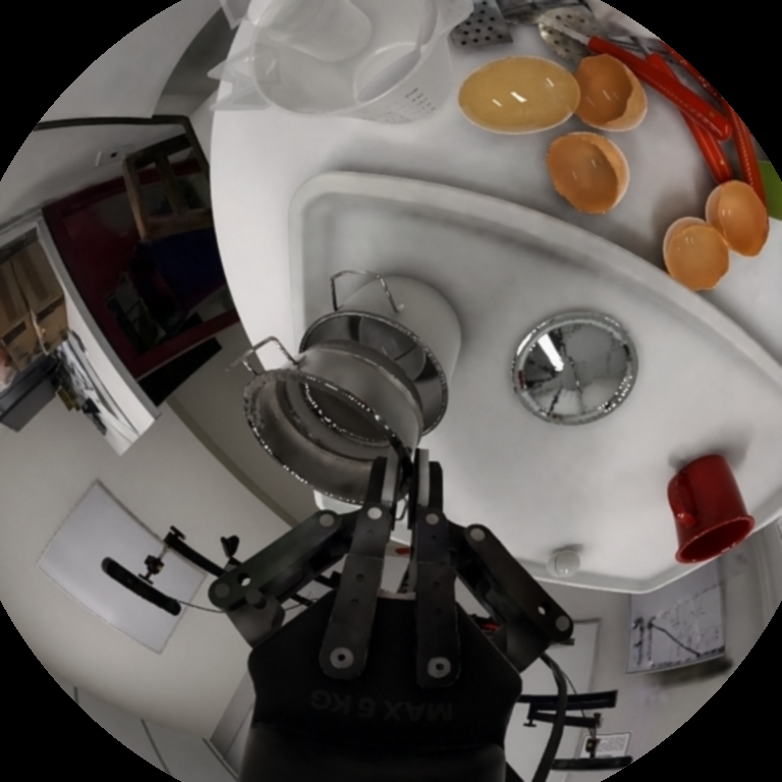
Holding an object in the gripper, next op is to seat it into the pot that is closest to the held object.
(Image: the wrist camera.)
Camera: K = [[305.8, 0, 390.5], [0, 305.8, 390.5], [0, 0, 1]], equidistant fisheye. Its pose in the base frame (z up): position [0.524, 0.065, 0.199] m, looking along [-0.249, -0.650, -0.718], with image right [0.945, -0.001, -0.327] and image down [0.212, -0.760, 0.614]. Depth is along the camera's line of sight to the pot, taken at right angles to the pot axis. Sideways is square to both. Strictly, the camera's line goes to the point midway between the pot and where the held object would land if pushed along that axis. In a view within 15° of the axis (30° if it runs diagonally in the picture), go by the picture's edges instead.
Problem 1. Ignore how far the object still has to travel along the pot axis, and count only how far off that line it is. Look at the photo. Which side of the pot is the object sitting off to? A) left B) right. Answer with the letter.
A

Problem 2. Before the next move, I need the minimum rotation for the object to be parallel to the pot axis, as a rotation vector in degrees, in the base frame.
[0, 1, 0]

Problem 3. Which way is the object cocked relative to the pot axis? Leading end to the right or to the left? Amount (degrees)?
0.9 deg right

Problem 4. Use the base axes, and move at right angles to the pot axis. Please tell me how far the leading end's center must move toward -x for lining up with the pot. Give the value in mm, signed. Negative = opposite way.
-4.7

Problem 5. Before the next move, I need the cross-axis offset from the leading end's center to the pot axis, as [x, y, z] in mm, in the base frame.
[4.7, 7.0, 0.0]

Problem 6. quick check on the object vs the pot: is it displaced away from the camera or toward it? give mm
away from the camera, 8.3 mm

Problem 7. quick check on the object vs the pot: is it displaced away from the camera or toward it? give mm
away from the camera, 8.3 mm
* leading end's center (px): (358, 396)
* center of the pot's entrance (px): (367, 386)
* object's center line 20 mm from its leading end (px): (343, 419)
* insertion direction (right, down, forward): [0.33, -0.61, 0.72]
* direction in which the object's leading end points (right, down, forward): [0.34, -0.61, 0.72]
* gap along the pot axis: 3.5 mm
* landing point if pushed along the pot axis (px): (360, 393)
